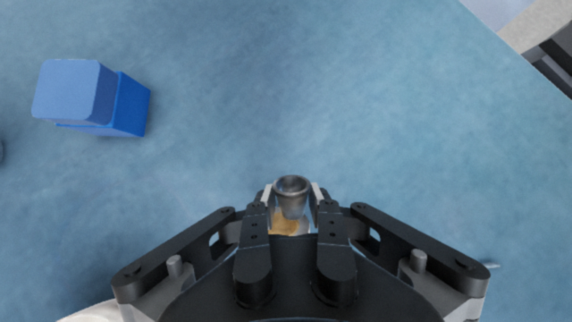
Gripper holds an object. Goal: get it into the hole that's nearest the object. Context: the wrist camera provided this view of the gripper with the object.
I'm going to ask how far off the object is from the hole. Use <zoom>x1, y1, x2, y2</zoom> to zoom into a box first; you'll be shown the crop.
<zoom>240, 150, 340, 250</zoom>
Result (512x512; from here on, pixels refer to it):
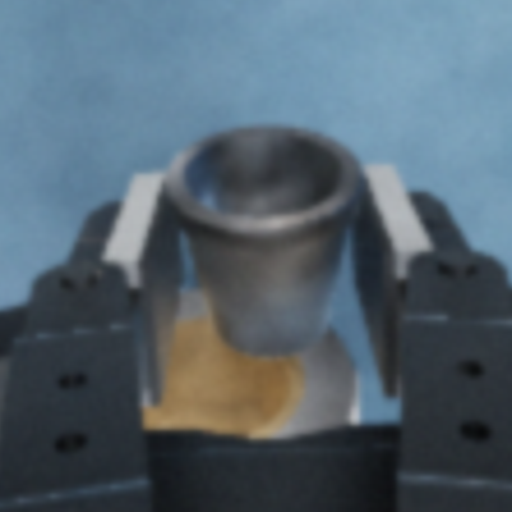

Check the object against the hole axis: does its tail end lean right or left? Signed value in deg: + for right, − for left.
1

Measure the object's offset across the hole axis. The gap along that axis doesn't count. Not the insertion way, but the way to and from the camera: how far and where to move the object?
10.4 mm closer to the camera
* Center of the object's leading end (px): (270, 321)
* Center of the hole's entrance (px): (207, 380)
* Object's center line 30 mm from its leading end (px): (263, 177)
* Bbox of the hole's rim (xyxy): [123, 324, 291, 446]
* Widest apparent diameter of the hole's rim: 169 px
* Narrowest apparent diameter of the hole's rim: 121 px
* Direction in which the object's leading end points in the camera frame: [0.05, 0.91, 0.41]
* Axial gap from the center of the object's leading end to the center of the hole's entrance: 2.5 mm
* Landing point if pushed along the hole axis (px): (270, 332)
